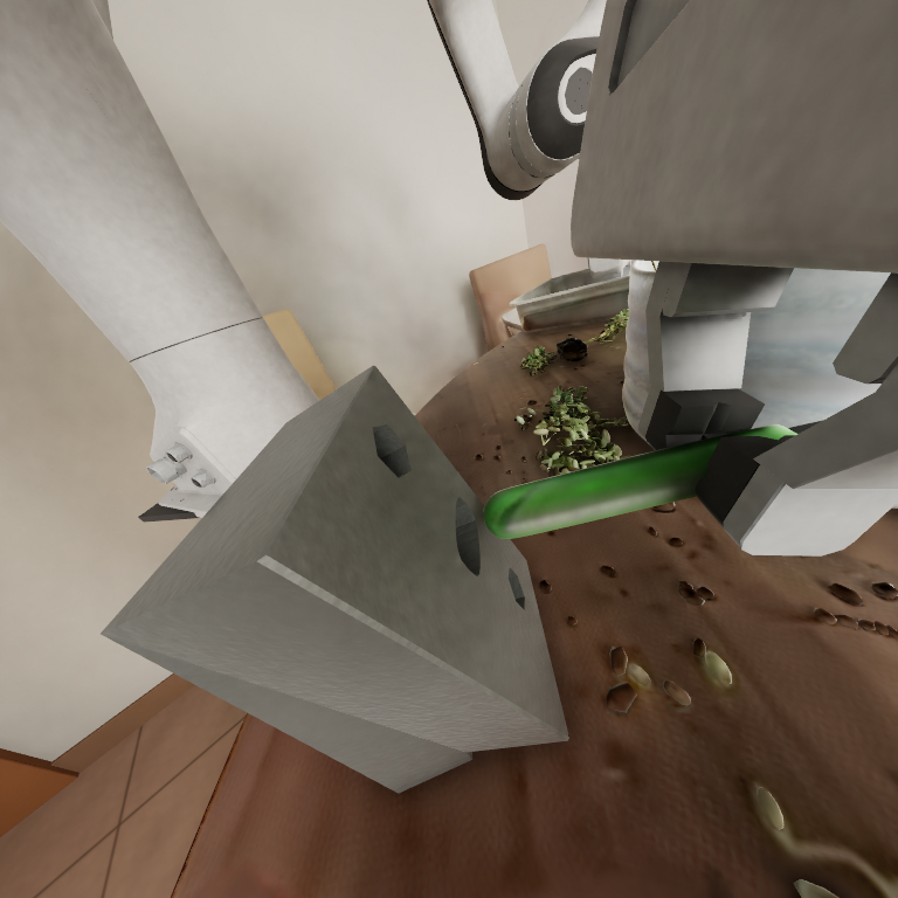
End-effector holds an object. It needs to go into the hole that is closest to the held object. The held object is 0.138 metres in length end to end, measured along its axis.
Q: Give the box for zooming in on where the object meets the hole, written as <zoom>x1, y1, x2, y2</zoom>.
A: <zoom>400, 310, 730, 640</zoom>
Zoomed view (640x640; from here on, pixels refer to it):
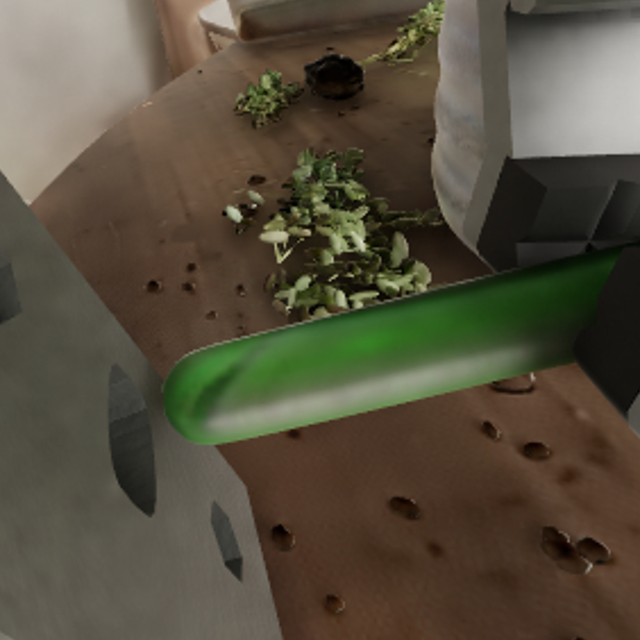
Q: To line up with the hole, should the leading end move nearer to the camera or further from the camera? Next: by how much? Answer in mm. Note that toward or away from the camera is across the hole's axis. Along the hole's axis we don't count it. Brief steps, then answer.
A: Leading end at (166, 404), hole at (132, 434)
Gap along the axis ≈ 3.2 mm
Pushed straight in, it lands at (147, 411)
Its miss has a component of 22.3 px further from the camera
Scale that way ≈ 2.35 px/mm
Offset = 22.3 / 2.35 = 9.5 mm
=> 9.5 mm nearer
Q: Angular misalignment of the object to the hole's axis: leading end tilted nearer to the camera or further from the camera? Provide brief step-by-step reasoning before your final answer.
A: If it were straight, the object would be seen about 73° from end-on
It's seen about 77° from end-on
Its tail end leans 77 - 73 = 4° further from the camera, so its leading end points nearer to the camera
=> nearer
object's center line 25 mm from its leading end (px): (339, 364)
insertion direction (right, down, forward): [-0.85, 0.42, 0.31]
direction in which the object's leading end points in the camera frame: [-0.91, 0.29, 0.29]
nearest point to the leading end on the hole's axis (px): (153, 426)
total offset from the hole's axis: 9.7 mm
